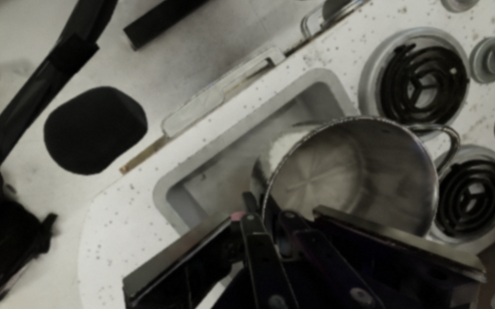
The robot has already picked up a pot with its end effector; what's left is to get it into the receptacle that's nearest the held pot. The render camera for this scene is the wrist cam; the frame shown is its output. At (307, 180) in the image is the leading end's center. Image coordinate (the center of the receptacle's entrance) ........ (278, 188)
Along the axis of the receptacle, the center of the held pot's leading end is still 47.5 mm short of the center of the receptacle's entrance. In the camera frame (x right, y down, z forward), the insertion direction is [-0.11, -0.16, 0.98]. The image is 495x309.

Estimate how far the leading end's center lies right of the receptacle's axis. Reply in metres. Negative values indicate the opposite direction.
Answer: 0.009

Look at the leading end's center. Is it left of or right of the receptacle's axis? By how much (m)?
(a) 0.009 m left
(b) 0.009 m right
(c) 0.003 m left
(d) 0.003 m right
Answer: b

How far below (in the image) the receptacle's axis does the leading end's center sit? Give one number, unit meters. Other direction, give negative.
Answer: -0.026

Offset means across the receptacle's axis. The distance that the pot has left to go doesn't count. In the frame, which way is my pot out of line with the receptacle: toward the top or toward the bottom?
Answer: top
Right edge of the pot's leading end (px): (357, 178)
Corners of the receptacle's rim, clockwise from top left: (159, 194), (322, 76), (384, 183), (239, 288)
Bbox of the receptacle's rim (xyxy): [159, 76, 384, 288]
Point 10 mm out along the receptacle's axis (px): (281, 192)
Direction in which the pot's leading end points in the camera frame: [-0.11, -0.17, 0.98]
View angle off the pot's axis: 34 degrees
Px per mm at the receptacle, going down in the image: 0.8
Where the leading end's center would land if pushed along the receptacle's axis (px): (286, 167)
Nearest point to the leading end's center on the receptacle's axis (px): (296, 206)
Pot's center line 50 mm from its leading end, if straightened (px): (342, 203)
